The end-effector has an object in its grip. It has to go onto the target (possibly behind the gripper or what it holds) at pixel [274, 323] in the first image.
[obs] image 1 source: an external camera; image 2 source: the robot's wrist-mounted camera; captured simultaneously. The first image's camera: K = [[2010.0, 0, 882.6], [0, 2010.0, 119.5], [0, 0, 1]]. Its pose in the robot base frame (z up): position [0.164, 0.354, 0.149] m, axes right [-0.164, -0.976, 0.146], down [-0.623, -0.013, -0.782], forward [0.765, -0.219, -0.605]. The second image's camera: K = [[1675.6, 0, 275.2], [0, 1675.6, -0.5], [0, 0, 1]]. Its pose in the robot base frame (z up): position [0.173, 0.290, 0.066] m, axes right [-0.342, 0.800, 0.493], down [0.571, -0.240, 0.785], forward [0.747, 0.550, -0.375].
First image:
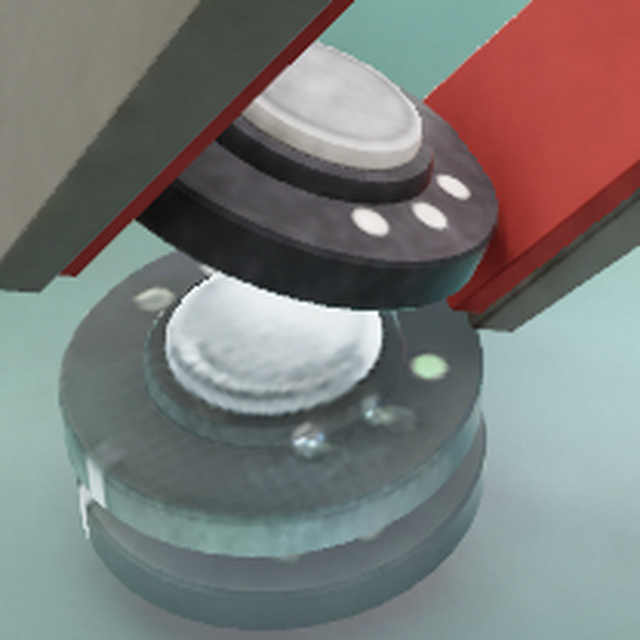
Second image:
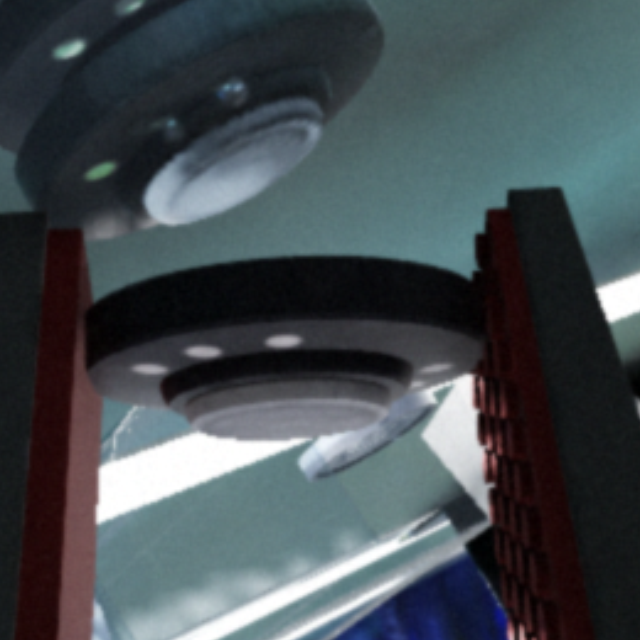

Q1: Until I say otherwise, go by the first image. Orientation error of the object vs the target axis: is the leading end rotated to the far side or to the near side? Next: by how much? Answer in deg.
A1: 9° to the near side
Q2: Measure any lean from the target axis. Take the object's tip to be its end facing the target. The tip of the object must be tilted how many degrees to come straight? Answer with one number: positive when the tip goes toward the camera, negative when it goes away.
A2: -9°
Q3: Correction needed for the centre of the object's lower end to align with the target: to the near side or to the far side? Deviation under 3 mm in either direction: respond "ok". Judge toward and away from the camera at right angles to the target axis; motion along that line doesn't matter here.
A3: near side
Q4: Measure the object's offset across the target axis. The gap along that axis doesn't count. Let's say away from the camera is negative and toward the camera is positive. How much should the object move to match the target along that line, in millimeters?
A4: +5 mm
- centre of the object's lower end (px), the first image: [281, 181]
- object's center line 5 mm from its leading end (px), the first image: [304, 134]
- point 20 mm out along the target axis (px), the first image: [265, 146]
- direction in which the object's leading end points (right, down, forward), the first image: [-0.49, 0.81, 0.32]
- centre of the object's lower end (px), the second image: [282, 312]
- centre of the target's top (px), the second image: [242, 173]
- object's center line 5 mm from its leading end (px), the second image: [286, 368]
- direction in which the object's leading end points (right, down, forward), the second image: [-0.06, -0.90, 0.42]
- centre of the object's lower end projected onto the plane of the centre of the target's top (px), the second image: [218, 202]
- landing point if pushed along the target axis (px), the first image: [285, 283]
